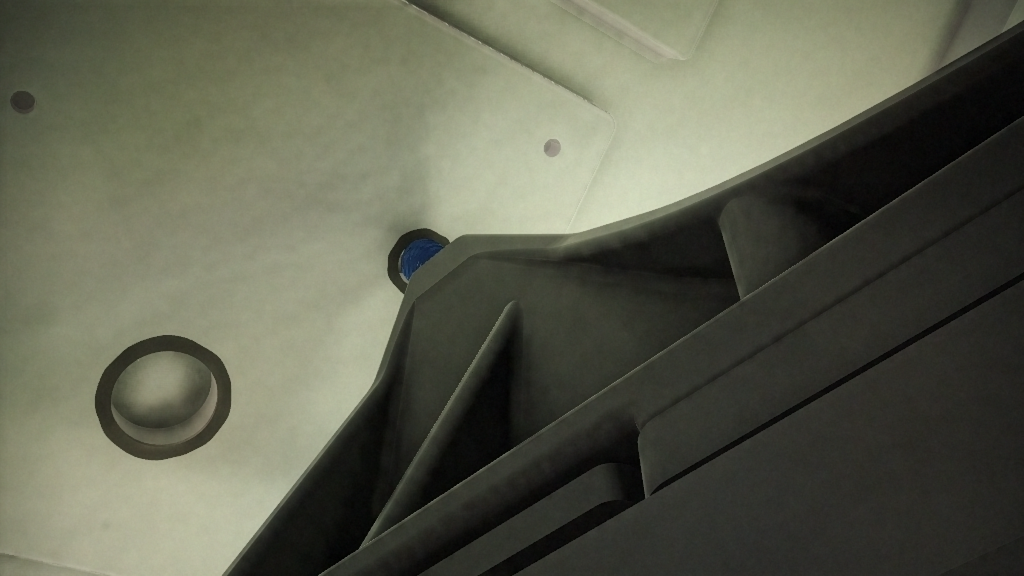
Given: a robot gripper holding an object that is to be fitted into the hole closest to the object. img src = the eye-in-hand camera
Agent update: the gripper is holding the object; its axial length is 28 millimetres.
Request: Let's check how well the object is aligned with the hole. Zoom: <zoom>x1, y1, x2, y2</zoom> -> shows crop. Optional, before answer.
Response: <zoom>350, 200, 470, 320</zoom>
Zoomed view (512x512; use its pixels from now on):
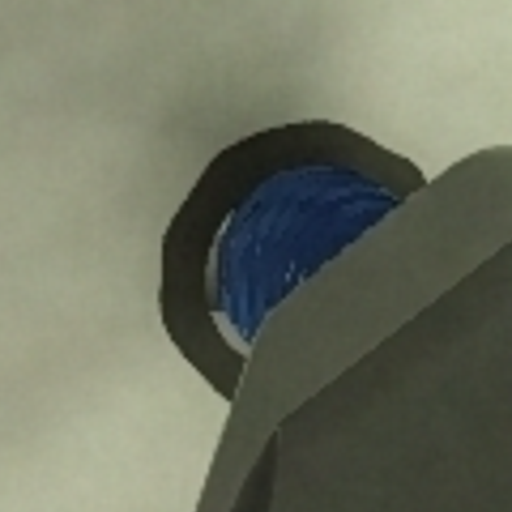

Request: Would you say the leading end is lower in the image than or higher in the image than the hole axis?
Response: Higher

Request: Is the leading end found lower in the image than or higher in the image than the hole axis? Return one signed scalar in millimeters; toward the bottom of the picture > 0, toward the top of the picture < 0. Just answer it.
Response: -2.1

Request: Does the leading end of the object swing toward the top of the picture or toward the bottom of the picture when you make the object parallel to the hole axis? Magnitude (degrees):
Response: 0.7° up

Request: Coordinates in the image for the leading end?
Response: (308, 259)

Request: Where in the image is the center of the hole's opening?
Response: (306, 272)

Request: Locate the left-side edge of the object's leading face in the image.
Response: (208, 271)

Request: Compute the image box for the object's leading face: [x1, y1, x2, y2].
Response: [209, 159, 405, 358]

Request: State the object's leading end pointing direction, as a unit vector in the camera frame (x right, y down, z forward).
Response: [-0.39, -0.27, 0.88]

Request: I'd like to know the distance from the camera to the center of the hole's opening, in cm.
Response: 18.7 cm

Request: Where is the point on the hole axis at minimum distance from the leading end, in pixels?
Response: (347, 305)

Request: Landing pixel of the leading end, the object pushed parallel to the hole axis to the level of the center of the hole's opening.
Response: (267, 228)
